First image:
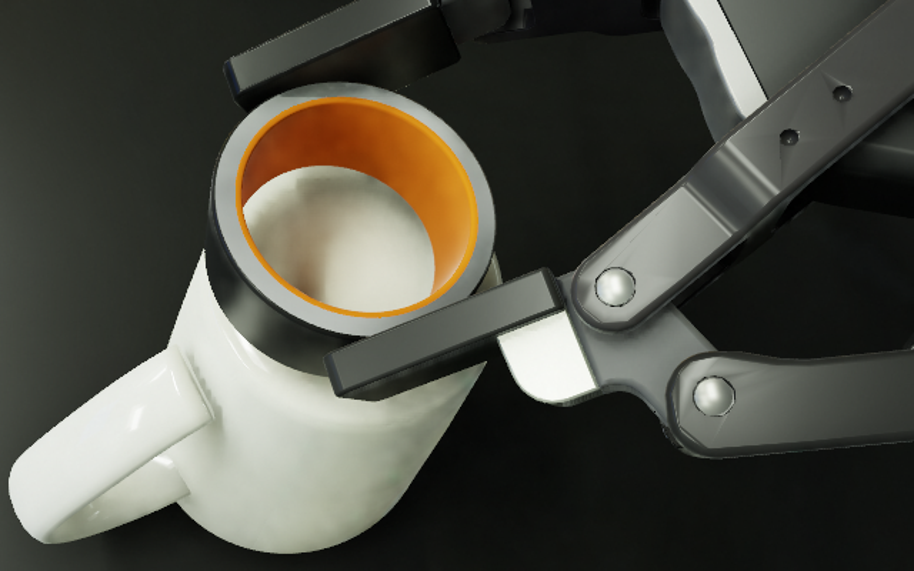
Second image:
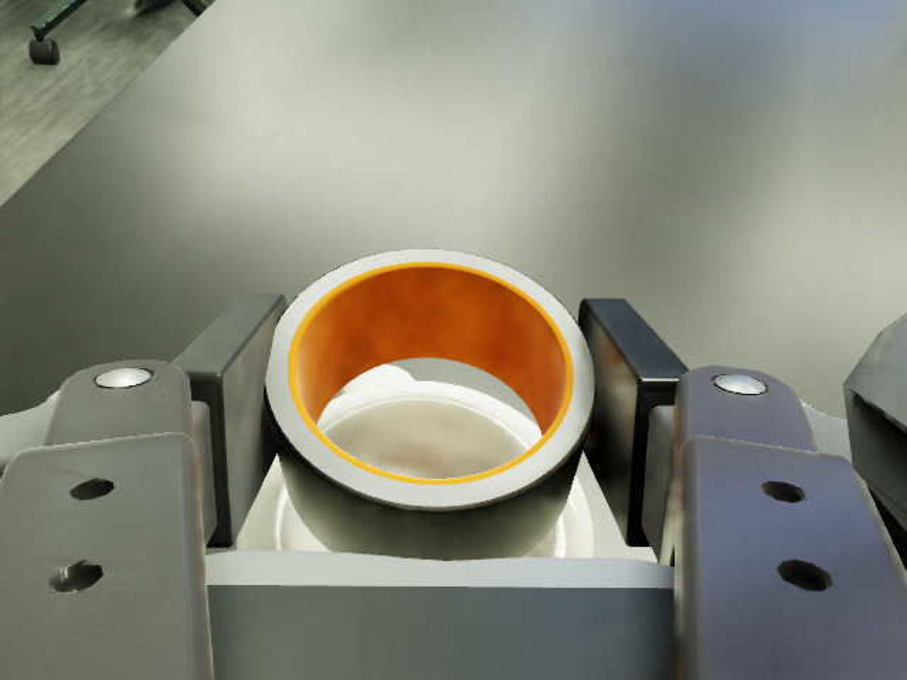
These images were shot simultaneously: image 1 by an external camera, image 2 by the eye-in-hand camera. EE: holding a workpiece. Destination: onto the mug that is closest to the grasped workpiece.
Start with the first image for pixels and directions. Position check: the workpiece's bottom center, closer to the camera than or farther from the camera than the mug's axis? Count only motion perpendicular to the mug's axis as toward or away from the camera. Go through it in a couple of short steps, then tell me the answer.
The first image: bottom at [335, 256], mug at [363, 273]
The second image: bottom at [429, 448], mug at [419, 515]
Let g be the gap along the axis, d the offset away from the first image's camera, and s the offset to the right in the first image
s ≈ -6.0 mm
In the first image it looks 0.4 mm out along the axis: 0.45 g + 0.89 d + 0.04 s = 0.4
In the second image it looks 10.5 mm out along the axis: 0.46 g - 0.55 d - 0.69 s = 10.5
Solving: g = 9.2 mm, d = -3.9 mm
=> Closer
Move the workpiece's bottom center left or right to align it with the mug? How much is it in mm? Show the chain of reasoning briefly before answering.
Bottom at [335, 256], mug at [363, 273]
Gap along the axis ≈ 9.2 mm
Pushed straight on, it lands at [327, 276]
Its miss has a component of 31.4 px left
Scale that way ≈ 5.2 px/mm
Offset = 31.4 / 5.2 = 6.0 mm
=> 6.0 mm right
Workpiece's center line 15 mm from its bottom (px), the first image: [351, 219]
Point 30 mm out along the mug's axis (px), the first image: [401, 201]
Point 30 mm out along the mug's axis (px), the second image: [428, 410]
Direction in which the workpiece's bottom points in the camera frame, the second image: [-0.08, 0.65, 0.76]
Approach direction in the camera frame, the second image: [-0.07, 0.64, 0.76]
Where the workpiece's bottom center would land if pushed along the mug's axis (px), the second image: [426, 477]
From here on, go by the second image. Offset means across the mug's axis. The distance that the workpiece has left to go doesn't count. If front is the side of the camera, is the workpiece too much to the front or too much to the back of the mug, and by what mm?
Too much to the back, 7.1 mm.
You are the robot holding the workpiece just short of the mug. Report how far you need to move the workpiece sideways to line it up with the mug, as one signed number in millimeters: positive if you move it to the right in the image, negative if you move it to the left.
-0.7 mm
